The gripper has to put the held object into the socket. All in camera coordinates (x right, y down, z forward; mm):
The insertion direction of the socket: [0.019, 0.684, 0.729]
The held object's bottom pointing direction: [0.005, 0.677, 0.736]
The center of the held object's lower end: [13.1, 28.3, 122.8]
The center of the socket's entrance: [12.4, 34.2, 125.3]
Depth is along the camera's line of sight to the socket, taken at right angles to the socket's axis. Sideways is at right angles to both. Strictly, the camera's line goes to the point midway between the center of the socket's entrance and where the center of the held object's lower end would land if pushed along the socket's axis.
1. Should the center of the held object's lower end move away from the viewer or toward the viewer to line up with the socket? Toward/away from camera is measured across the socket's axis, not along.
Toward
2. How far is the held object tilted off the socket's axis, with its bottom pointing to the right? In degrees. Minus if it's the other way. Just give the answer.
-0.9
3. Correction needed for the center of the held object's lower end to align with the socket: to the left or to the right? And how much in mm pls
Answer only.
0 mm
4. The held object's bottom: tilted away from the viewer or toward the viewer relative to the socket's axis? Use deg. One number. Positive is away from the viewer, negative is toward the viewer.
0.4
